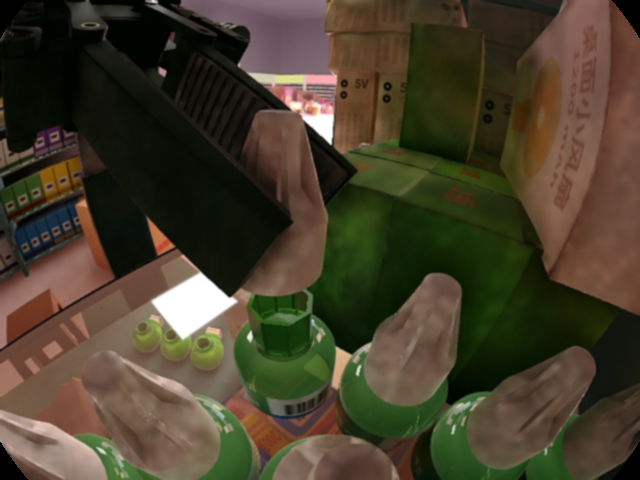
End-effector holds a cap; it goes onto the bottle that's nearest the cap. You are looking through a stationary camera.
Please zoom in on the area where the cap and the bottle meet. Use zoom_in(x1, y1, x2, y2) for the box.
zoom_in(80, 0, 430, 350)
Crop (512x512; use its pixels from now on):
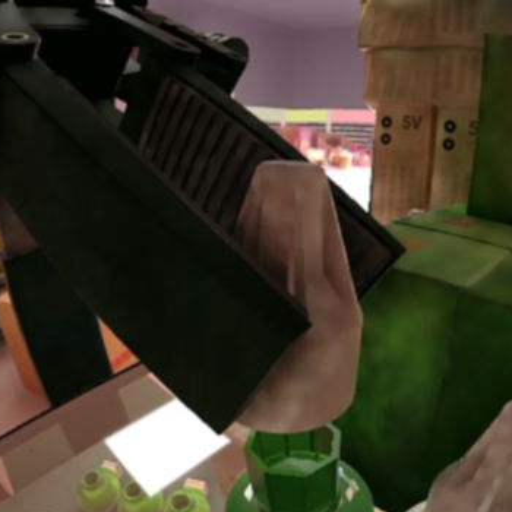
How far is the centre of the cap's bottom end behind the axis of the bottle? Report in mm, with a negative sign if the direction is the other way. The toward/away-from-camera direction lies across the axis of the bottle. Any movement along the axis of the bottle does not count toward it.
-1.6
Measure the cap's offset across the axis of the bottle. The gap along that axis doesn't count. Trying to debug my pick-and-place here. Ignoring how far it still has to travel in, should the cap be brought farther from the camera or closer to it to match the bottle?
Farther
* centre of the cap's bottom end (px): [282, 383]
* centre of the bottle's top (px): [292, 440]
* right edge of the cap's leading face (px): [353, 382]
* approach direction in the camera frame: [-0.04, 0.86, 0.51]
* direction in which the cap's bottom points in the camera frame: [-0.11, 0.84, 0.53]
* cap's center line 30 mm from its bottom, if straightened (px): [275, 221]
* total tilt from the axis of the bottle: 4°
